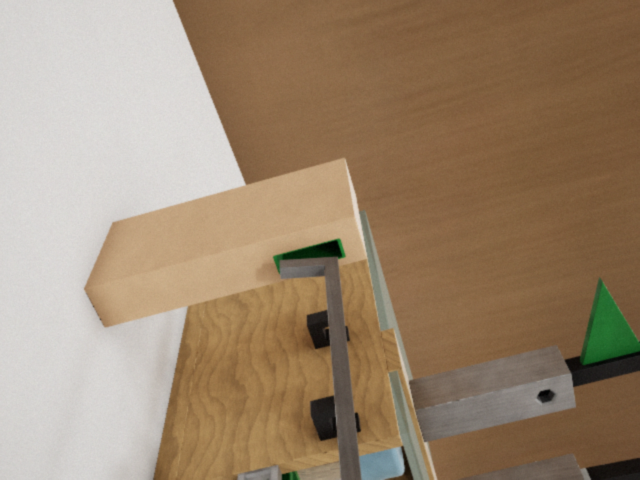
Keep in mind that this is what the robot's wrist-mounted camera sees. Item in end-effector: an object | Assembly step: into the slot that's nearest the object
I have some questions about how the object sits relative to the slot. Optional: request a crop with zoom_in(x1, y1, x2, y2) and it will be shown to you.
zoom_in(180, 180, 450, 450)
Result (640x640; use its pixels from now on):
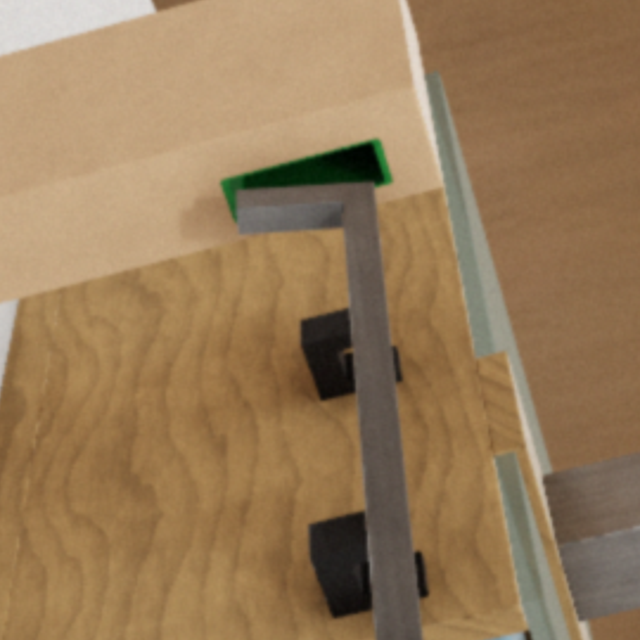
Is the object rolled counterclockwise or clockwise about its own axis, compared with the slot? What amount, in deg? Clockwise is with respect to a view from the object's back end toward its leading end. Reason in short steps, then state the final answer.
Across its leading end, its midline runs from (237,202) to (374,194)
Matched to the slot, that would run from (240,215) to (372,181)
So it's rolled about 13° clockwise
So: 13° clockwise
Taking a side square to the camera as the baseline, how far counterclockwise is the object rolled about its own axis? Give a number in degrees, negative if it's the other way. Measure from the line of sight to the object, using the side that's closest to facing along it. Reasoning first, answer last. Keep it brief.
Across its leading end, its midline runs from (237,202) to (374,194)
Square to the camera, that would run from (237,201) to (374,195)
So it's rolled about 1° counterclockwise
So: 1
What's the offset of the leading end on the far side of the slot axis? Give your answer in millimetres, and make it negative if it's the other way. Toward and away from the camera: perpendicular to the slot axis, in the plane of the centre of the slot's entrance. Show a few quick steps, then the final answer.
Leading end at (306,198), slot at (306,181)
Gap along the axis ≈ 8.2 mm
Pushed straight in, it lands at (304,170)
Its miss has a component of 11.1 px to the near side
Scale that way ≈ 5.61 px/mm
Offset = 11.1 / 5.61 = 2.0 mm
So: -2.0
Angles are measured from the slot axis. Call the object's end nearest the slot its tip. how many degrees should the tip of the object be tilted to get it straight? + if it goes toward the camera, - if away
-3°
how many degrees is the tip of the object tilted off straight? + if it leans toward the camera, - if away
+3°
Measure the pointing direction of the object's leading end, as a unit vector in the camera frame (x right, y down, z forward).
[-0.04, -0.54, 0.84]
